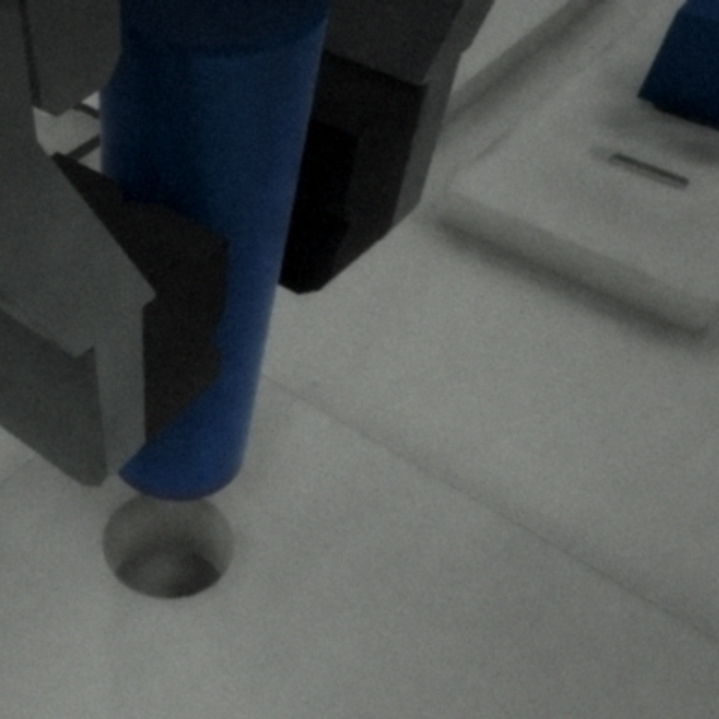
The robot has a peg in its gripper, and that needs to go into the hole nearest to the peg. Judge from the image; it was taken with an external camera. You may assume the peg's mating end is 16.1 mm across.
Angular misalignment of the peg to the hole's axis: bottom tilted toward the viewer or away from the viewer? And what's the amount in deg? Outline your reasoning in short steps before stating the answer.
If it were straight, the peg would be seen about 40° from end-on
It's seen about 39° from end-on
Its upper end leans 40 - 39 = 1° toward the viewer, so its bottom points away from the viewer
Answer: away, 1°

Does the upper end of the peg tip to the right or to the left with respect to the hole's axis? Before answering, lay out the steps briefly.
Bottom at (175, 447)
30 mm back along its center line: (195, 233)
If it were straight, that would be at (183, 226)
The difference has a component of 12.1 px to the right
At about 11.43 px/mm, that's 12.1 / 11.43 = 1.1 mm
Its upper end leans asin(1.1 / 30) = 2° that way, so its bottom points to the left
Answer: right

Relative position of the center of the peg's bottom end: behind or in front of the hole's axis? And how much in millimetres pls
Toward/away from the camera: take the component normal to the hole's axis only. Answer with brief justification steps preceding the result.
Bottom at (175, 447), hole at (168, 541)
Gap along the axis ≈ 14.8 mm
Pushed straight in, it lands at (173, 521)
Its miss has a component of 20.2 px away from the viewer
Scale that way ≈ 6.32 px/mm
Offset = 20.2 / 6.32 = 3.2 mm
Answer: behind, 3.2 mm

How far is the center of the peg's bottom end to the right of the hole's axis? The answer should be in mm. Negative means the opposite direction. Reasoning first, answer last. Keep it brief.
Bottom at (175, 447), hole at (168, 541)
Gap along the axis ≈ 14.8 mm
Pushed straight in, it lands at (173, 521)
Its miss has a component of 5.0 px to the right
Scale that way ≈ 7.72 px/mm
Offset = 5.0 / 7.72 = 0.6 mm
Answer: 0.6
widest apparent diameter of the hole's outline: 131 px
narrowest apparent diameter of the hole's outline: 107 px
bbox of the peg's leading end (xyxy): [107, 395, 245, 504]
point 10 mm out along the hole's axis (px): (169, 494)
